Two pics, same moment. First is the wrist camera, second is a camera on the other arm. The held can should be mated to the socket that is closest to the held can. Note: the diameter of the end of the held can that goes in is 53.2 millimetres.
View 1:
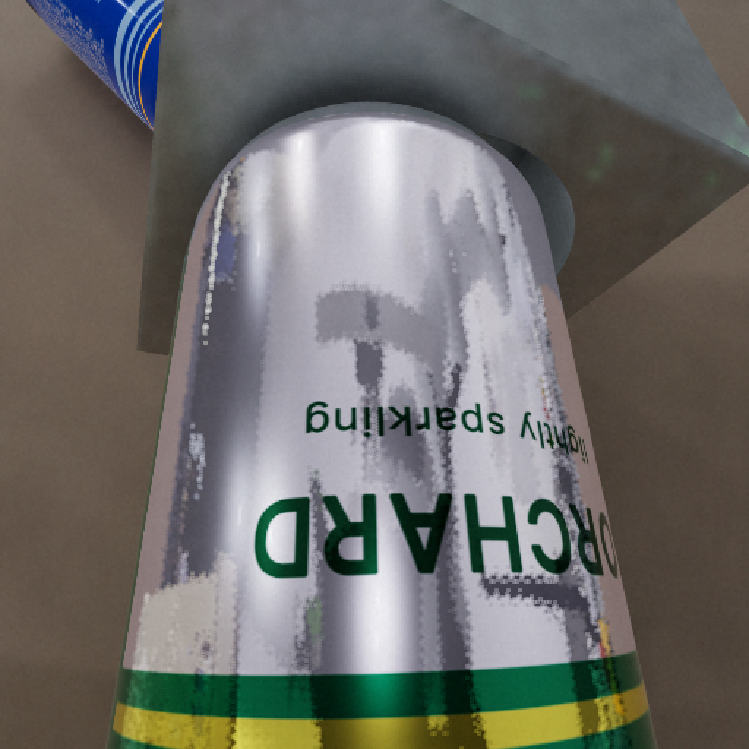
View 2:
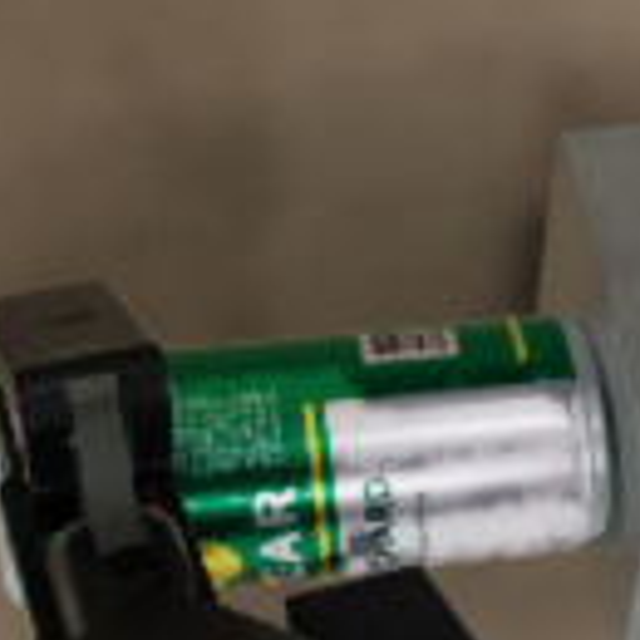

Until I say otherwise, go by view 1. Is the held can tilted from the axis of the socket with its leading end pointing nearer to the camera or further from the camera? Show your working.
If it were straight, the held can would be seen about 46° from end-on
It's seen about 49° from end-on
Its rear end leans 49 - 46 = 3° further from the camera, so its leading end points nearer to the camera
Answer: nearer
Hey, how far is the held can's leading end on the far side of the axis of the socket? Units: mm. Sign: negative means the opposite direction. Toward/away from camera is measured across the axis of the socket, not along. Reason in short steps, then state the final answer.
View 1: leading end at (367, 231), socket at (414, 264)
View 2: leading end at (588, 428), socket at (590, 431)
Let g be the gap along the axis, d the offset away from view 1's camera, and s the offset to the right in view 1
s ≈ -7.9 mm
In view 1 it looks -5.9 mm out along the axis: 0.77 g + 0.64 d + 0.03 s = -5.9
In view 2 it looks 0.4 mm out along the axis: 0.98 g + 0.18 d + 0.1 s = 0.4
Solving: g = 3.6 mm, d = -13.2 mm
Answer: -13.2
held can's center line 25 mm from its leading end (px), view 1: (370, 370)
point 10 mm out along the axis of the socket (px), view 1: (418, 307)
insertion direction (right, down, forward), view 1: [-0.03, -0.88, 0.47]
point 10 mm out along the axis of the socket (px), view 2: (549, 436)
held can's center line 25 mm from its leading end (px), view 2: (480, 440)
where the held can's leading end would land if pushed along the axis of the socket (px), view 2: (603, 426)
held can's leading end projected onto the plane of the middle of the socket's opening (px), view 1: (366, 215)
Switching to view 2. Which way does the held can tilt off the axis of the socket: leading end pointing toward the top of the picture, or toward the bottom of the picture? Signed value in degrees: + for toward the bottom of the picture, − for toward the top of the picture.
2
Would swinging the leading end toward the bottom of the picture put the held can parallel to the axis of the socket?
no
